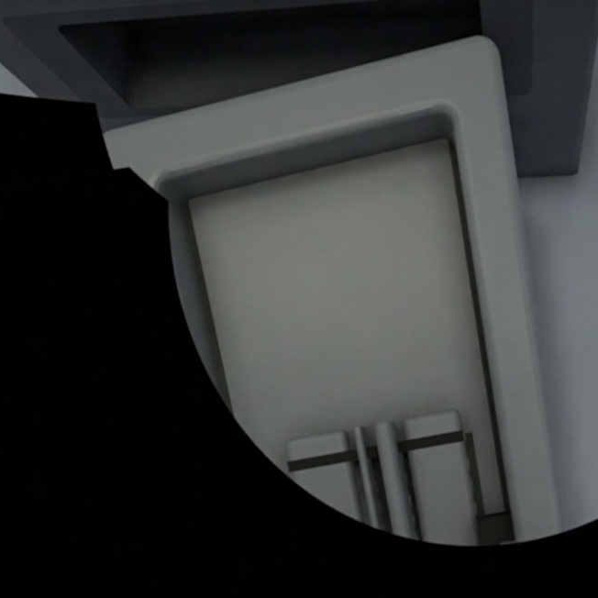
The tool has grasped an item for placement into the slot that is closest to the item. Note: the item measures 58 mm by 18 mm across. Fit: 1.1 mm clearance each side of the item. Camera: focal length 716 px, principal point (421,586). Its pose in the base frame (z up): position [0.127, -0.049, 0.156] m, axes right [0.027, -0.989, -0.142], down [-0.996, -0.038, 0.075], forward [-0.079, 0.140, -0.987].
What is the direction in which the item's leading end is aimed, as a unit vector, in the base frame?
[0.98, 0.18, 0.12]
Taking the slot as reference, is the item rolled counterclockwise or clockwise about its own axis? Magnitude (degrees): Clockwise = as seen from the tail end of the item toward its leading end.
1 deg clockwise
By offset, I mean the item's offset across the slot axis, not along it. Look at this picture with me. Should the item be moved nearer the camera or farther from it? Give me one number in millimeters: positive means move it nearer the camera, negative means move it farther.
-3 mm
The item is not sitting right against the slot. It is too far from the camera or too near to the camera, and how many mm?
Too near to the camera, by 3 mm.
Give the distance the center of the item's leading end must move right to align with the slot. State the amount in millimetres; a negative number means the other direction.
-3
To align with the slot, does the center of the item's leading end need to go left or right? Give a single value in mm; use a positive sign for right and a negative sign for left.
-3
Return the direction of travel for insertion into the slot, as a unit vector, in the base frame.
[1.00, 0.00, 0.00]
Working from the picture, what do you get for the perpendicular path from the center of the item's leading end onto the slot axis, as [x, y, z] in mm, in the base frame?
[0.0, 3.8, -1.8]
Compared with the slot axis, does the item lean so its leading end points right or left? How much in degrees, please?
12 deg left
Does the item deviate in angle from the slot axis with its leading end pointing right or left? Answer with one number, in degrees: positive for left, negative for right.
12
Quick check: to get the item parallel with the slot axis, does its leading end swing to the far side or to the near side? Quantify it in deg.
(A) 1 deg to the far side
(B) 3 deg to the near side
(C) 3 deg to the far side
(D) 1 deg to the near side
C
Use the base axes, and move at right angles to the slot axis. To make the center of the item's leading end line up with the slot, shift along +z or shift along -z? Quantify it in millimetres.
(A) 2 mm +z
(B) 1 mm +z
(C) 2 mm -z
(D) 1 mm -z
C
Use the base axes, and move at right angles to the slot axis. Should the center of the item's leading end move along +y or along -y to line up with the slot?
+y
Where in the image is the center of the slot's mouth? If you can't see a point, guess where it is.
(282,58)
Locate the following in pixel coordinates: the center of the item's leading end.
(301,111)
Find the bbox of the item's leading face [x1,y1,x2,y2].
[90, 27, 494, 178]
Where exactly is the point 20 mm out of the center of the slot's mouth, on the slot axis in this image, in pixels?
(280,197)
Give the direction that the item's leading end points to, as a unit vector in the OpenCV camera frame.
[-0.17, -0.97, -0.17]
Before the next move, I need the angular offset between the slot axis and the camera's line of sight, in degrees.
59
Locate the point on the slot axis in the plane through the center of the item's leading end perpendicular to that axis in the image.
(281,120)
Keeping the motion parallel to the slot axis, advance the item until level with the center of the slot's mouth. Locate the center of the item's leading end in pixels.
(302,48)
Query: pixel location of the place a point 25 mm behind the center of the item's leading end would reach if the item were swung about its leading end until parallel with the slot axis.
(299,286)
